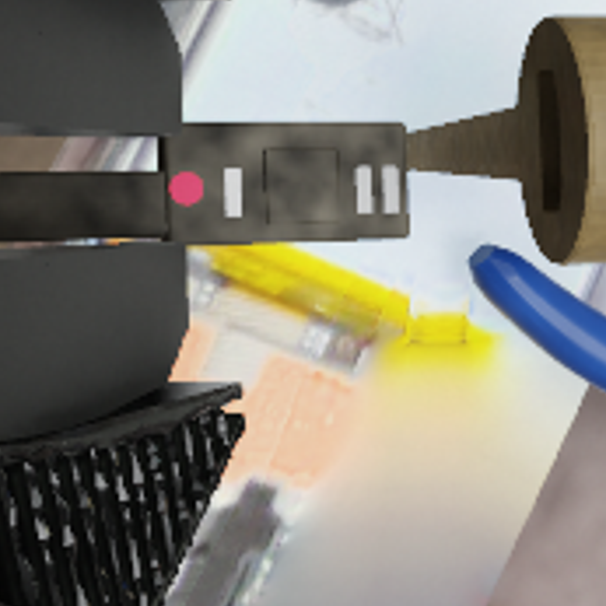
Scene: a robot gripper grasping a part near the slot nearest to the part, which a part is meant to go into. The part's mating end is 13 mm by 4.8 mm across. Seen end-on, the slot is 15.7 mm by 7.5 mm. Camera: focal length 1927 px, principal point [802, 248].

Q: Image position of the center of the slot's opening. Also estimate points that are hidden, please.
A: [549, 141]

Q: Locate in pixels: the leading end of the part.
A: [403, 180]

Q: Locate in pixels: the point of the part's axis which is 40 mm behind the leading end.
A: [17, 187]

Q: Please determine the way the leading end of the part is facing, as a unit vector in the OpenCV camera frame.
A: [0.86, -0.03, 0.52]

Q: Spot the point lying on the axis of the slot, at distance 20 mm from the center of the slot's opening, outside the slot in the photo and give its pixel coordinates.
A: [367, 147]

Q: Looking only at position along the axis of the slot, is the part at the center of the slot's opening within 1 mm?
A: no

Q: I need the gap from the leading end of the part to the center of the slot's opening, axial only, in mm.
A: 14.6 mm

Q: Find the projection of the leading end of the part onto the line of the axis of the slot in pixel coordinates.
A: [418, 145]

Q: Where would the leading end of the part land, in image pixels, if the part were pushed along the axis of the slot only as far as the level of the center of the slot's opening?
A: [531, 175]

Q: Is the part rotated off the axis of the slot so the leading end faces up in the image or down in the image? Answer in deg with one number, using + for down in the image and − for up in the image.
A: +1

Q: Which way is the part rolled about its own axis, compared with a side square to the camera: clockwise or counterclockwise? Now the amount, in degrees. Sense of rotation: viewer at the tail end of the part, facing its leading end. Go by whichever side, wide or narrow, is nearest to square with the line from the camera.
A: counterclockwise, 2 deg

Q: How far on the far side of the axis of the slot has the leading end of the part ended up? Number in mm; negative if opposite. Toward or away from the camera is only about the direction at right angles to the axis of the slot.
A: +7.6

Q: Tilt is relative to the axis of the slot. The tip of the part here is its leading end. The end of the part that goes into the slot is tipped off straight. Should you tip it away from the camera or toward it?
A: toward

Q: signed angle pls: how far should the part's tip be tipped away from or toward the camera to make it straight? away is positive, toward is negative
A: -7°
